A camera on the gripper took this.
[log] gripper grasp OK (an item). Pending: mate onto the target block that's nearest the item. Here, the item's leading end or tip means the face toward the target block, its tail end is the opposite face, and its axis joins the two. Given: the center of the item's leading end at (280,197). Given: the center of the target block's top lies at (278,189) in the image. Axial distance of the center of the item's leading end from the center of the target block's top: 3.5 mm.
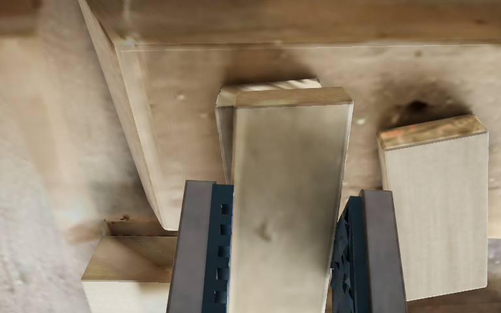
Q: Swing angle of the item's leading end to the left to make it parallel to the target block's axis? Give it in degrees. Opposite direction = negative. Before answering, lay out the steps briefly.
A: Leading end at (280,197)
10 mm back along its center line: (282,217)
If it were straight, that would be at (281,221)
The difference has a component of 1.0 px to the right
At about 4.73 px/mm, that's 1.0 / 4.73 = 0.2 mm
Its tail end leans asin(0.2 / 10) = 1° that way, so its leading end points to the left
Answer: -1
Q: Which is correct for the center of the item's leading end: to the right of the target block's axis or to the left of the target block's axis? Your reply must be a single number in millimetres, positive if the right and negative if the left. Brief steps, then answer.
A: Leading end at (280,197), target block at (278,189)
Gap along the axis ≈ 3.5 mm
Pushed straight on, it lands at (280,189)
Its miss has a component of 2.3 px to the right
Scale that way ≈ 4.27 px/mm
Offset = 2.3 / 4.27 = 0.5 mm
Answer: +0.5
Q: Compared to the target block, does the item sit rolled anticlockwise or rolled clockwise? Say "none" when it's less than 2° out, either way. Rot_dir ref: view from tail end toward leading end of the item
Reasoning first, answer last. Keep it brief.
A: Across its leading end, its midline runs from (231,194) to (330,200)
Matched to the target block, that would run from (231,201) to (330,192)
So it's rolled about 10° clockwise
Answer: Clockwise
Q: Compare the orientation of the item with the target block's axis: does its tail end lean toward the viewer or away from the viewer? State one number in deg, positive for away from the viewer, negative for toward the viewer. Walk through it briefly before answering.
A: Leading end at (280,197)
10 mm back along its center line: (282,217)
If it were straight, that would be at (281,221)
The difference has a component of 4.1 px toward the viewer
At about 3.97 px/mm, that's 4.1 / 3.97 = 1.0 mm
Its tail end leans asin(1.0 / 10) = 6° that way, so its leading end points away from the viewer
Answer: -6
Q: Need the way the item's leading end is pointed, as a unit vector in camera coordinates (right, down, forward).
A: [0.02, -0.35, 0.94]
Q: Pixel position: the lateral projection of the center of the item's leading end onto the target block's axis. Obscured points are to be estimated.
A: (278,196)
